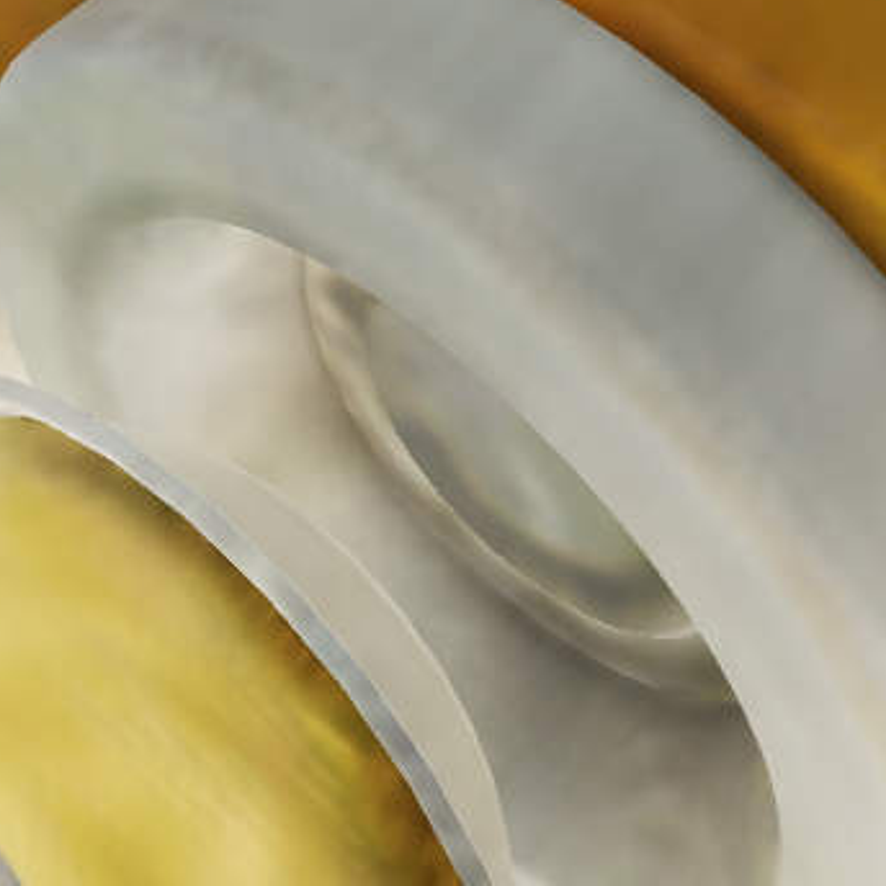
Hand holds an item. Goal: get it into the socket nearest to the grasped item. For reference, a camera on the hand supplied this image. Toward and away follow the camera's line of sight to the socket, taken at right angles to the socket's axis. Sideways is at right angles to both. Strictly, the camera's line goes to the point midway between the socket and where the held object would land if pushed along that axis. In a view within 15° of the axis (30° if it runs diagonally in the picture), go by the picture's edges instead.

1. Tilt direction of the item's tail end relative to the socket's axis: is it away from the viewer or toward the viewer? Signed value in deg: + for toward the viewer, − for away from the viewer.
10.4

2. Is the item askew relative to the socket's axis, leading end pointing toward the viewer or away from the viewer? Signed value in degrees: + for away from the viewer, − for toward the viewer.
10.4

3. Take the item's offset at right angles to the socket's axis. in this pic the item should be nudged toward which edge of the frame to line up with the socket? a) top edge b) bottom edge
b

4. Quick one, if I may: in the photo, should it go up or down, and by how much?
Down, 1.3 mm

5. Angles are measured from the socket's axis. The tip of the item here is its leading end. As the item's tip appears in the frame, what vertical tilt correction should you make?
Tip tilted up

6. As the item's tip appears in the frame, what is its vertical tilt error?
Tip tilted down

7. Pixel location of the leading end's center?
(268, 706)

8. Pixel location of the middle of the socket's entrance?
(414, 586)

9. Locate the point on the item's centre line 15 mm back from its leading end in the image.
(125, 831)

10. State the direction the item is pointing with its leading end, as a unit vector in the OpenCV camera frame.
[0.64, -0.38, 0.67]

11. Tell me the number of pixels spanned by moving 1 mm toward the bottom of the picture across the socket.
12.9

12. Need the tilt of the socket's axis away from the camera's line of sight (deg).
67.8°

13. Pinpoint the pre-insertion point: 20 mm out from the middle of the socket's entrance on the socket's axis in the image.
(234, 764)

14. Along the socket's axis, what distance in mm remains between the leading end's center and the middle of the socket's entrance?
15.3 mm

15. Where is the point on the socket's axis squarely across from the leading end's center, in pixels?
(278, 720)

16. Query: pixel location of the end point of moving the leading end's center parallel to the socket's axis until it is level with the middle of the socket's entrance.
(404, 572)

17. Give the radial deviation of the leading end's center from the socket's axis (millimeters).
1.4 mm
